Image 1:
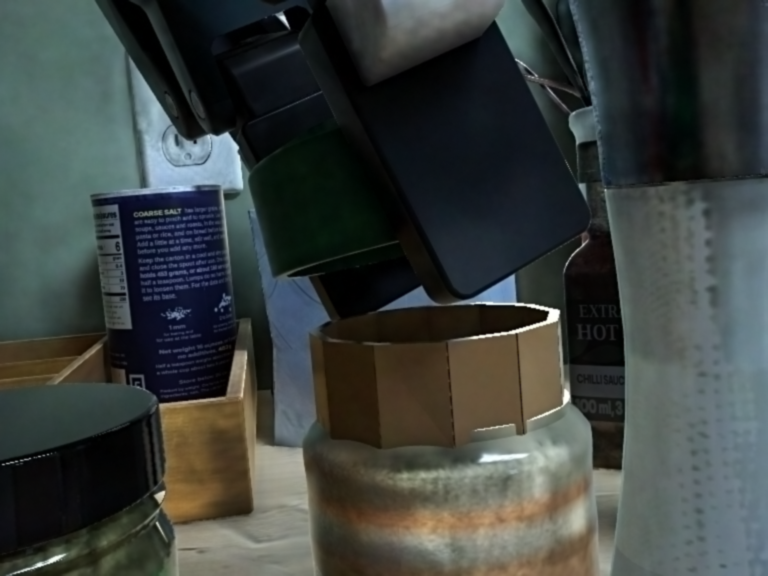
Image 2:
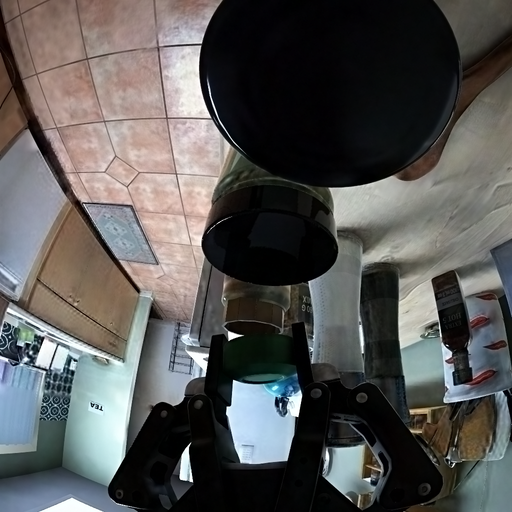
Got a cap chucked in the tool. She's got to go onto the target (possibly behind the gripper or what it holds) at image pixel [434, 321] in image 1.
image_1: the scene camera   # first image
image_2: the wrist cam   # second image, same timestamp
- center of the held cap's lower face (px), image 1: (410, 247)
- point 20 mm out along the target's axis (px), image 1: (423, 178)
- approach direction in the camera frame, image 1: [0.08, 0.99, 0.11]
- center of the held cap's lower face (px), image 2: (260, 347)
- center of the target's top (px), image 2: (252, 329)
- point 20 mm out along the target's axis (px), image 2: (249, 363)
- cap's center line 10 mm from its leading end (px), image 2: (261, 364)
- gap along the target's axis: 10 mm
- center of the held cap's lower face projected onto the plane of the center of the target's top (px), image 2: (262, 329)
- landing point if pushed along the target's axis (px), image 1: (415, 317)

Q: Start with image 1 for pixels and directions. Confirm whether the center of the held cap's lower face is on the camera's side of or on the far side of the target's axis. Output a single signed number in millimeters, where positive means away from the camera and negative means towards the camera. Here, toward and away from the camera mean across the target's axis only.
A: 5

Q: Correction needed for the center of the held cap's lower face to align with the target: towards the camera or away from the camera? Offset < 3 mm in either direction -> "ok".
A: towards

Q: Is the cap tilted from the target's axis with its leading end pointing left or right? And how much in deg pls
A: 9.0° right

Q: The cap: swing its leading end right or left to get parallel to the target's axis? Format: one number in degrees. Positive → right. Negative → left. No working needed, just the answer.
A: -9.0

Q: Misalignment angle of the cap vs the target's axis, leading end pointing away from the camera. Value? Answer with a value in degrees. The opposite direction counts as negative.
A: -6.8

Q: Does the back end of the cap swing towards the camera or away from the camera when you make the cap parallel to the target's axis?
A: towards

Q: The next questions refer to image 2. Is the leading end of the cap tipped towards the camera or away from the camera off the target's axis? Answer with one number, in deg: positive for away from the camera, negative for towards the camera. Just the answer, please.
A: 8.2
